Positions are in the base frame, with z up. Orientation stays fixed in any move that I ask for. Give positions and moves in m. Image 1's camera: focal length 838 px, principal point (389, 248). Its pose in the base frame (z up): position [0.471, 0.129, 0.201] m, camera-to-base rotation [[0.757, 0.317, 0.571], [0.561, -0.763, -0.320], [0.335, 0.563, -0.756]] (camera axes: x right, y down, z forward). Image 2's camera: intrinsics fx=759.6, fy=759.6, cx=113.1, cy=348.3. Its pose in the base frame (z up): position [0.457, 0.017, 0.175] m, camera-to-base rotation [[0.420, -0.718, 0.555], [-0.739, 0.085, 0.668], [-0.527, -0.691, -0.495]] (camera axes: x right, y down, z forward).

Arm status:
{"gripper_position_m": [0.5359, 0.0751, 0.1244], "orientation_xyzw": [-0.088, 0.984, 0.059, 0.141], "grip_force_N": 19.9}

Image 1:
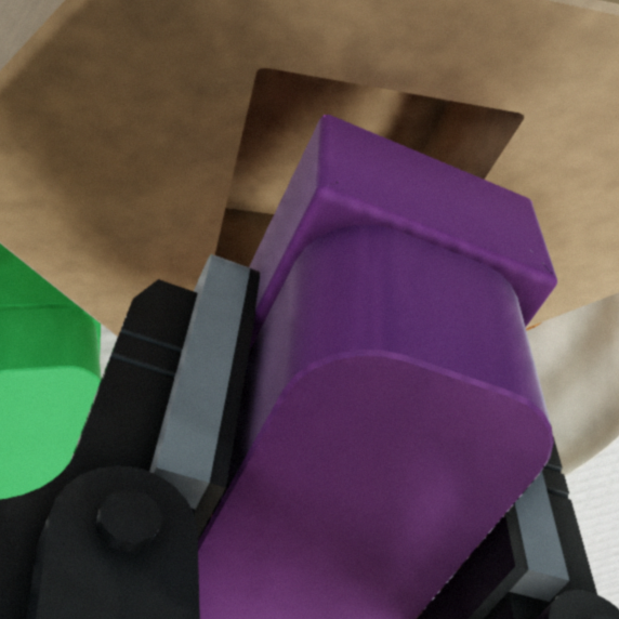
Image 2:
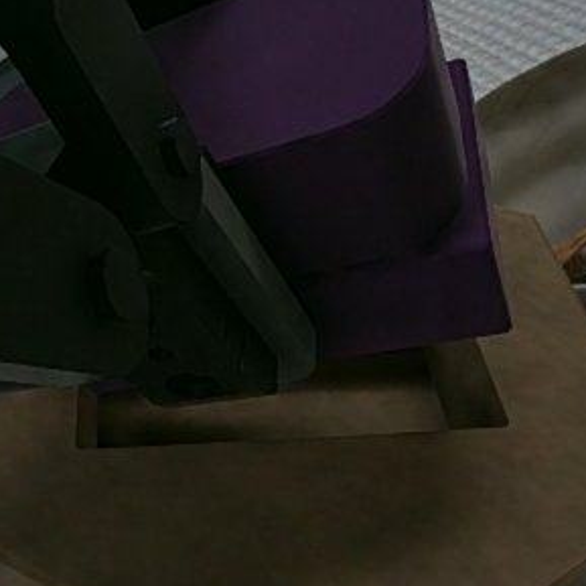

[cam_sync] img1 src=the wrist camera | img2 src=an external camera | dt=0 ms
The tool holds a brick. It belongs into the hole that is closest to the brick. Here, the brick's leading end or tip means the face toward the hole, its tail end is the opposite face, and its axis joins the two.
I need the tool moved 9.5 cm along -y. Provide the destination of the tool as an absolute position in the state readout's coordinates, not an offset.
[0.5359, -0.0199, 0.1244]

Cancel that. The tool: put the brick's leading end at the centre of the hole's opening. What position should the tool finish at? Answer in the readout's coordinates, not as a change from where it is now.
[0.5364, 0.0831, 0.1086]
